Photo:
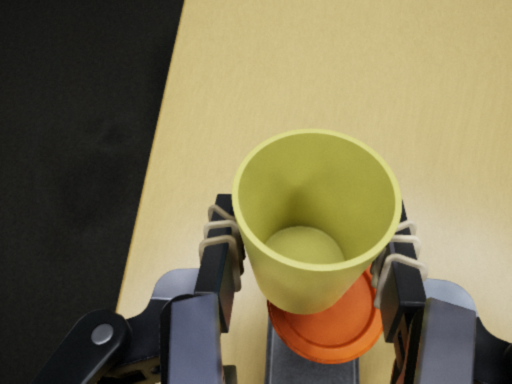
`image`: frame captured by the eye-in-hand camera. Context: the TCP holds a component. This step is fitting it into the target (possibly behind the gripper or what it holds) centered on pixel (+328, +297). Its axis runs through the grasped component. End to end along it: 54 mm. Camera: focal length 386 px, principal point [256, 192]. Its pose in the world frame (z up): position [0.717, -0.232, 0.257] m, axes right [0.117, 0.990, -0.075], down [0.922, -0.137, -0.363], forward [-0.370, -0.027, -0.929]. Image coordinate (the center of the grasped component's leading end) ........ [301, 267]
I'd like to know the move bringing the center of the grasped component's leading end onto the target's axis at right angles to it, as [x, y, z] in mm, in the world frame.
[10.4, 10.5, 0.0]

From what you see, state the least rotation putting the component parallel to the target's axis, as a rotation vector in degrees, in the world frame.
[4, 11, 0]

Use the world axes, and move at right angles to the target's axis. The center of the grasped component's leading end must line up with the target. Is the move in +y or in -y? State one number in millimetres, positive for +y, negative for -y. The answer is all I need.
10.5

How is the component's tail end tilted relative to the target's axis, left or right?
right

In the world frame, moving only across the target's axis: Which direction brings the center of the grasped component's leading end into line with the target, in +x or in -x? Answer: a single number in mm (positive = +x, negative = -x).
10.4

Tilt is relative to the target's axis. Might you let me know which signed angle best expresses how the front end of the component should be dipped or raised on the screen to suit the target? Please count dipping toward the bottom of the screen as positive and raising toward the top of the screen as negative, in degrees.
-12°

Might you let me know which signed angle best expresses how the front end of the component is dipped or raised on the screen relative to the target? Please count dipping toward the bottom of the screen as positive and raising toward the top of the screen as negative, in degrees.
+12°

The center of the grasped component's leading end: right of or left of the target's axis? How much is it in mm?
left, 11.6 mm

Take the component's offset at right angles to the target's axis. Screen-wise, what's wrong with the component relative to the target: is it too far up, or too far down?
It's too far up on the screen.

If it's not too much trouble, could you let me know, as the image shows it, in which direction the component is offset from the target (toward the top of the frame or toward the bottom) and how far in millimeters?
Toward the top of the frame, 9.1 mm

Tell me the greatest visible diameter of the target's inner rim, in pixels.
98 px

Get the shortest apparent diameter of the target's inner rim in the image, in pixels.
92 px

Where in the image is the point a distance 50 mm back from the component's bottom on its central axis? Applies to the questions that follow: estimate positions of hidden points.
[314, 198]

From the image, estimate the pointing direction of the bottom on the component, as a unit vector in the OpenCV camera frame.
[0.03, 0.55, 0.84]

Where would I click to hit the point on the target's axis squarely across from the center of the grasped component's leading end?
[333, 291]

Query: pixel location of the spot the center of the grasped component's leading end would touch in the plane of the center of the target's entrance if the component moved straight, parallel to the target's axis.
[299, 276]

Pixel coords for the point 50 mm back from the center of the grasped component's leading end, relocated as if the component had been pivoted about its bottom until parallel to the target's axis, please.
[307, 233]

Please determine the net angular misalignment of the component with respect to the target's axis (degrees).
12 degrees
